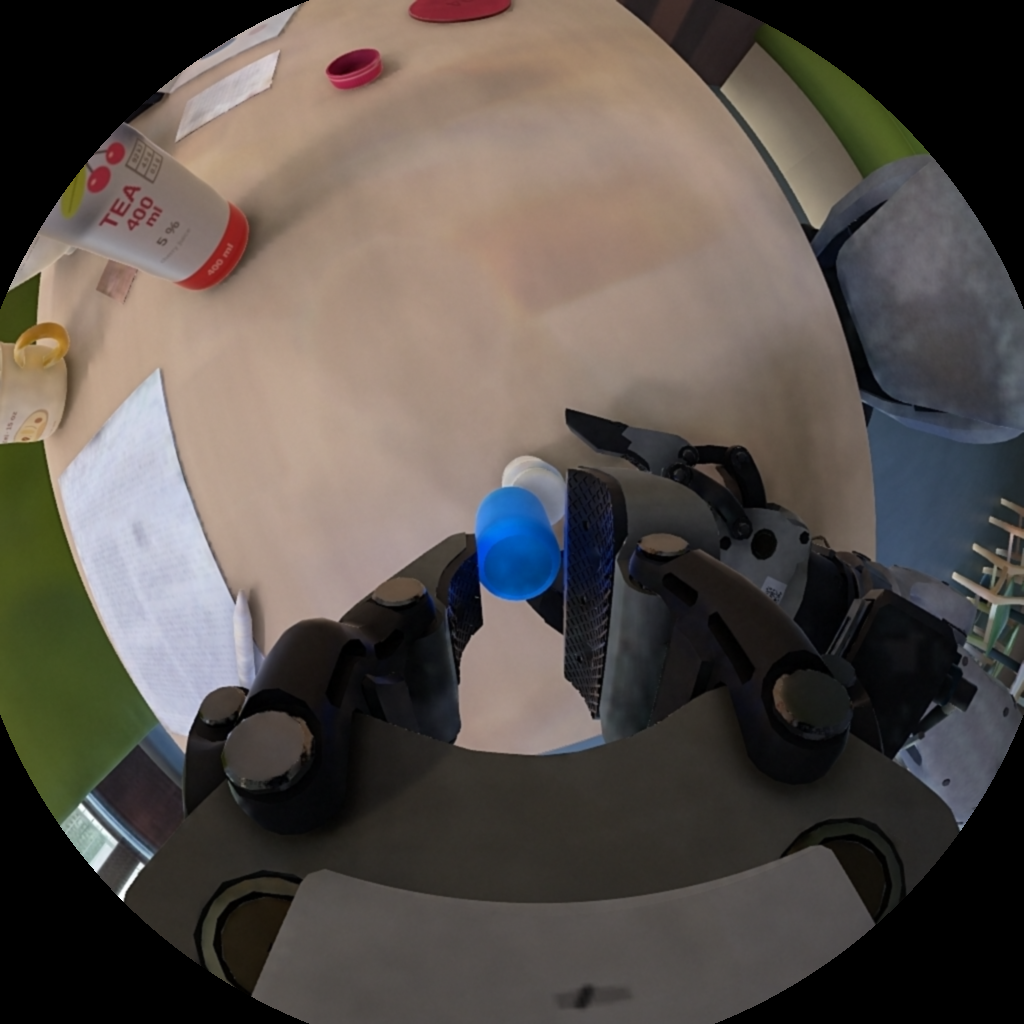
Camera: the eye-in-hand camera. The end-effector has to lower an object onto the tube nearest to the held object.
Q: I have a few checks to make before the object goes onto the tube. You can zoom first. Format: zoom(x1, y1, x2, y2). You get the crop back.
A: zoom(430, 400, 630, 600)
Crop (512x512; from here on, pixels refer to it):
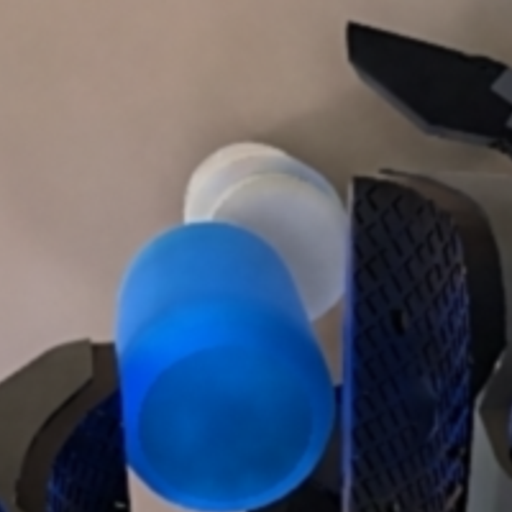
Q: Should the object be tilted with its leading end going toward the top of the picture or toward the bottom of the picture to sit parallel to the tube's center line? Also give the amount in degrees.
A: 7° down
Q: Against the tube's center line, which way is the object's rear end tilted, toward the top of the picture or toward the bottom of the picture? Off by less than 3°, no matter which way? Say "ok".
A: down
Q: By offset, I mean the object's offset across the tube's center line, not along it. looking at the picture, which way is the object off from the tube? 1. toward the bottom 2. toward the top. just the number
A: 1
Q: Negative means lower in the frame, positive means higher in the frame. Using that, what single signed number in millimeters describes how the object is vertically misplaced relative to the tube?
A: -6.3 mm
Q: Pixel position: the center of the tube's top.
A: [280, 255]
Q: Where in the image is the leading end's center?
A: [207, 307]
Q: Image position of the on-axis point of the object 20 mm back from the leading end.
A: [216, 365]
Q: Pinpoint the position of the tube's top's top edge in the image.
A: [281, 178]
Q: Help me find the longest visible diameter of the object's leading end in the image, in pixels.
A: 179
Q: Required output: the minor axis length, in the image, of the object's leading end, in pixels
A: 167
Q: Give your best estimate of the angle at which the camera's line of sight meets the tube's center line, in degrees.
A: 11
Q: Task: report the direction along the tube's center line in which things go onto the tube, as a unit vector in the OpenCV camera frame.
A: [-0.04, -0.20, 0.98]
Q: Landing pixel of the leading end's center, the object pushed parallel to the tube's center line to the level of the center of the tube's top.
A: [206, 299]
